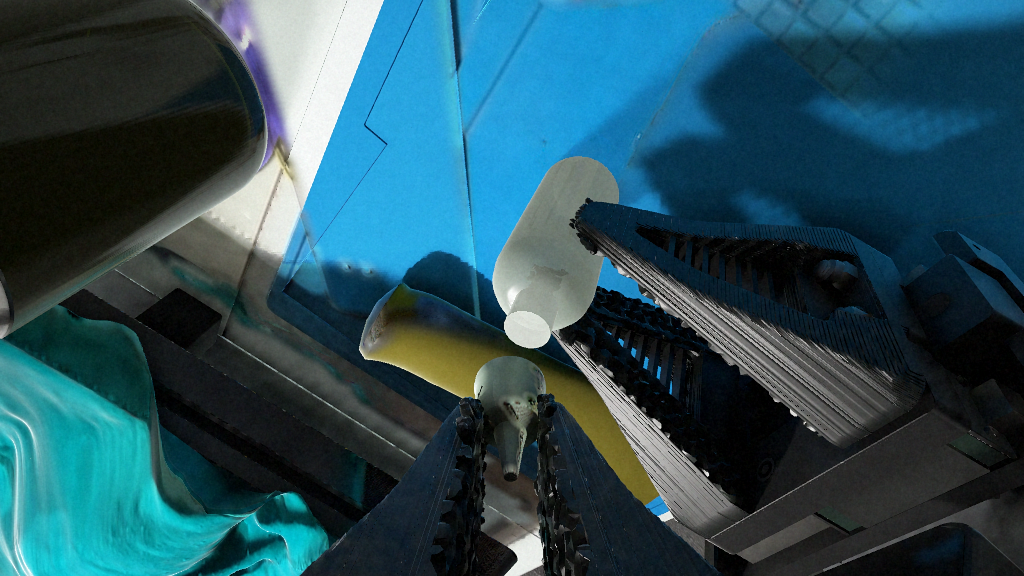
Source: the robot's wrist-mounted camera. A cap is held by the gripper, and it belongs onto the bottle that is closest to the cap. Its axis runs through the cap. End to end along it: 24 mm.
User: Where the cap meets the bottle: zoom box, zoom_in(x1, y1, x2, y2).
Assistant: zoom_in(370, 260, 640, 530)
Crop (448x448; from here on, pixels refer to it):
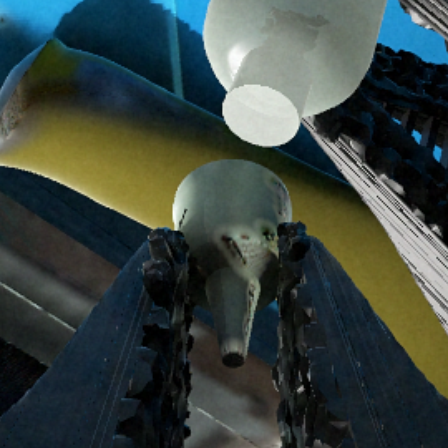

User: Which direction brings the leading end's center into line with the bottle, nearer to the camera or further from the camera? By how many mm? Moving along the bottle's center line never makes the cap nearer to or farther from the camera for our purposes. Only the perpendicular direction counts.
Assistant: Nearer, 3.1 mm

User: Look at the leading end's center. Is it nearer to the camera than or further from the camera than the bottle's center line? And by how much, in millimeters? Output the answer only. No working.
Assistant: Further, 3.1 mm

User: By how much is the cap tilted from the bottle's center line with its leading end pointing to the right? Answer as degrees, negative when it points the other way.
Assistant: -13.3

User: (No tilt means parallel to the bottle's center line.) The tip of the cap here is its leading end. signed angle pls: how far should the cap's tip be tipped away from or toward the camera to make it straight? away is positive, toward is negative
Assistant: -11.3°

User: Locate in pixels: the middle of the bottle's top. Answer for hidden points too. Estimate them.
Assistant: (260, 116)

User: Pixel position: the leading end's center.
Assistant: (232, 206)

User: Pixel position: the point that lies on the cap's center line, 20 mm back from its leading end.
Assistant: (232, 330)

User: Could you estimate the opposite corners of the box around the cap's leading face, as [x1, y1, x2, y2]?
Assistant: [173, 158, 291, 251]

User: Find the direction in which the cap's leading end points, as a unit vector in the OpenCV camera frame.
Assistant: [0.00, -0.48, 0.88]

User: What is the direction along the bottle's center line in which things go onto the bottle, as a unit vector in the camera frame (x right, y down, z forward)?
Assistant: [0.27, -0.57, 0.78]

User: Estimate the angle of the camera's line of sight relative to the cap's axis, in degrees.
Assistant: 39.5°

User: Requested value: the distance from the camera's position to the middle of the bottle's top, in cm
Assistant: 11.5 cm

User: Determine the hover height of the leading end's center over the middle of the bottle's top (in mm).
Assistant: 14.1 mm

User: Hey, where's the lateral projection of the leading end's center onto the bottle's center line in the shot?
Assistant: (232, 188)

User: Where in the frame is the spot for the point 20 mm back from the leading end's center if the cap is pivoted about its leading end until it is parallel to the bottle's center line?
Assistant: (181, 340)
